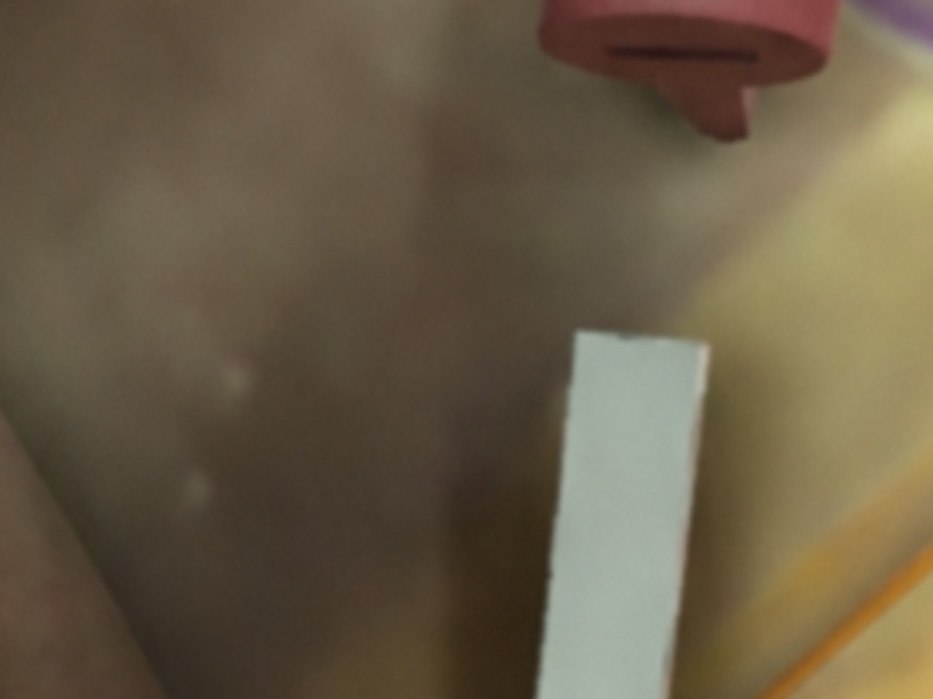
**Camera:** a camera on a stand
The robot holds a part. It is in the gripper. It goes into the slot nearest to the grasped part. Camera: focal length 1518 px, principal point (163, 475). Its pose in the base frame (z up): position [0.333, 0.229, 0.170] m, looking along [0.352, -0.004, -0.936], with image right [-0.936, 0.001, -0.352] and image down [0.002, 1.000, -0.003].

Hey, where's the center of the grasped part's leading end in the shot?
(641, 335)
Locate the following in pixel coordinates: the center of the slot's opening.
(678, 54)
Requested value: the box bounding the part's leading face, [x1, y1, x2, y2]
[572, 328, 711, 343]
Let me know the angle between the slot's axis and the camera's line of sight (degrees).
76 degrees
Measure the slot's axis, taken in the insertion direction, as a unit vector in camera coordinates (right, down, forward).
[0.15, -0.99, -0.05]
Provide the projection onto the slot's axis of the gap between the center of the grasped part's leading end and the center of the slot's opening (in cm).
2.46 cm
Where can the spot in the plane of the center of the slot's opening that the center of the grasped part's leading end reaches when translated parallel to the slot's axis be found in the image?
(687, 60)
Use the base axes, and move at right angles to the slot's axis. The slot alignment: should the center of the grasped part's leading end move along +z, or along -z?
+z
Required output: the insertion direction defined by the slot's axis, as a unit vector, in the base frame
[-0.16, -0.99, 0.00]
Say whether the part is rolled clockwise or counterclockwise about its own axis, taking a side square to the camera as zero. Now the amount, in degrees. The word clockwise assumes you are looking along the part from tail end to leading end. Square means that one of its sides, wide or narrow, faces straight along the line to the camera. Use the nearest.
Counterclockwise, 12 degrees
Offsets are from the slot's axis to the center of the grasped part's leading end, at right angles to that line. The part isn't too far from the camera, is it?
Yes, it is.
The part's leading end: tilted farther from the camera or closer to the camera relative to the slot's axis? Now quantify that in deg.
Closer, 9 degrees
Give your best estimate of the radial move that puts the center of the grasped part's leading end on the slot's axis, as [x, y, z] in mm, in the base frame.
[0.7, -0.1, 2.1]
